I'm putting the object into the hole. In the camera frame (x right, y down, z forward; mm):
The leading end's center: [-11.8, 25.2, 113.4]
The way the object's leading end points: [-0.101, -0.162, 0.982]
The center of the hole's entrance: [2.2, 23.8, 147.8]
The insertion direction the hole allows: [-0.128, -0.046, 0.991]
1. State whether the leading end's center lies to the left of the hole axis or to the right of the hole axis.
Left
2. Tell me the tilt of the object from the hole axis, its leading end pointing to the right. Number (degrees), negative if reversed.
1.5
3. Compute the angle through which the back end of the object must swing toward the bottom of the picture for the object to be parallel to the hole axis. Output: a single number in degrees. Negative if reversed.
-6.7
